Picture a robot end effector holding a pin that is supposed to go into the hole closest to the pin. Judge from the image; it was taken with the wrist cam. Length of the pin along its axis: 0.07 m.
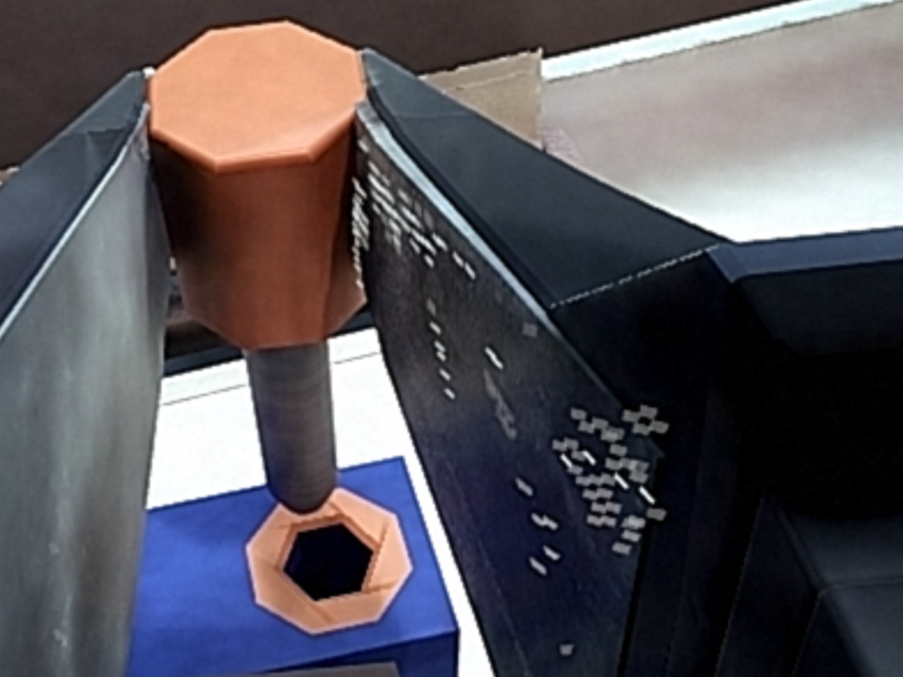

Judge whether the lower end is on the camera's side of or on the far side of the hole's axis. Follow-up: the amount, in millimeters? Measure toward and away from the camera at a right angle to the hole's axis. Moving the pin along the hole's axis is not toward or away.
Far side, 4.5 mm
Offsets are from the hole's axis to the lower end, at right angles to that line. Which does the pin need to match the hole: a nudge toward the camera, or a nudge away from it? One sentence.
It needs a nudge toward the camera.
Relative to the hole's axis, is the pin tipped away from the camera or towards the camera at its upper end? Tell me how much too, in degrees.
Towards, 3°
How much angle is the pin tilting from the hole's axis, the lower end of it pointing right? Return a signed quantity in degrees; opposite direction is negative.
-1
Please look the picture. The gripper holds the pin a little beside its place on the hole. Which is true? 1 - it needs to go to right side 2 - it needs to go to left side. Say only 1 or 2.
1
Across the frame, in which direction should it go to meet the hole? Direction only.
right
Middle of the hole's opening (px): (327, 557)
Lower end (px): (304, 495)
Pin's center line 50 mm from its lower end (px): (273, 241)
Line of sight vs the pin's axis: 32°
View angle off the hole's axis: 31°
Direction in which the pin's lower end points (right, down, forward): [0.09, 0.63, 0.77]
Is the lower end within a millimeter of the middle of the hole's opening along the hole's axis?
No
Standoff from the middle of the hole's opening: 9.5 mm
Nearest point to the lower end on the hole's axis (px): (322, 520)
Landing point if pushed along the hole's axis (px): (309, 532)
